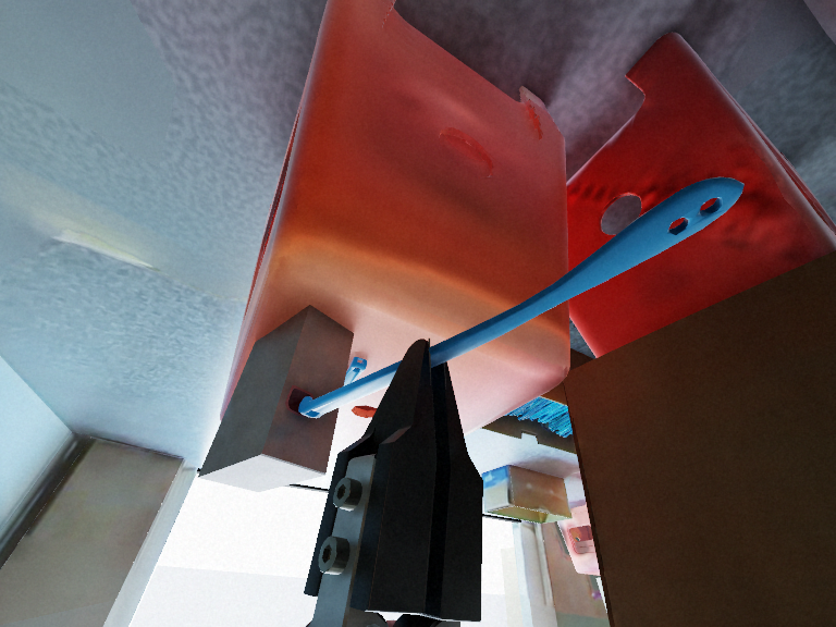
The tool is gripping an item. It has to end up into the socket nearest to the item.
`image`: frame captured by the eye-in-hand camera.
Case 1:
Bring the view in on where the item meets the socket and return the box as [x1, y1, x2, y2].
[270, 360, 380, 470]
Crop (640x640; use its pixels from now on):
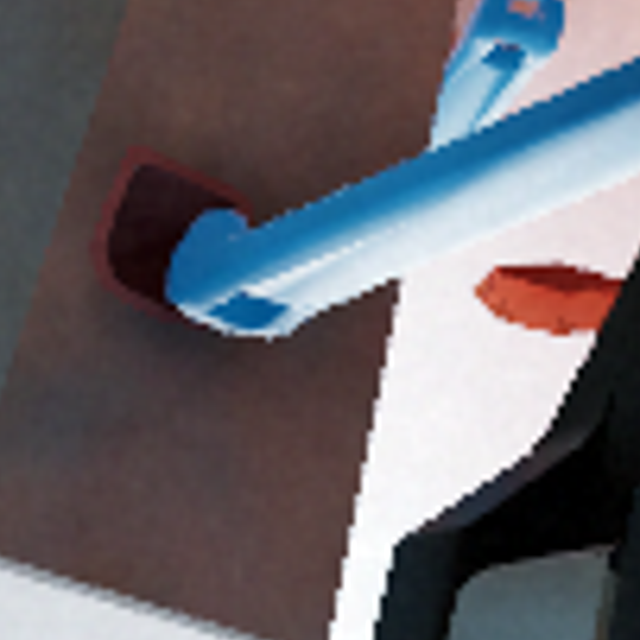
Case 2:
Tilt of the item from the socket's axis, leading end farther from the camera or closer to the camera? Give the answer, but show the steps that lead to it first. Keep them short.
If it were straight, the item would be seen about 37° from end-on
It's seen about 34° from end-on
Its rear end leans 37 - 34 = 3° closer to the camera, so its leading end points farther from the camera
Answer: farther
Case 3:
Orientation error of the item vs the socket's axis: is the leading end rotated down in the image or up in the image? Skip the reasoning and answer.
down
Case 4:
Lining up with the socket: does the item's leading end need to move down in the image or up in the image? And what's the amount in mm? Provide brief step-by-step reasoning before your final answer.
Leading end at [215, 289], socket at [173, 241]
Gap along the axis ≈ 1.3 mm
Pushed straight in, it lands at [204, 294]
Its miss has a component of 61.3 px down in the image
Scale that way ≈ 14.53 px/mm
Offset = 61.3 / 14.53 = 4.2 mm
Answer: up, 4.2 mm
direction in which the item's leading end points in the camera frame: [-0.72, 0.44, 0.54]
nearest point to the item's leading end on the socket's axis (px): [184, 236]
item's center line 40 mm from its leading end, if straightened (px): [618, 115]
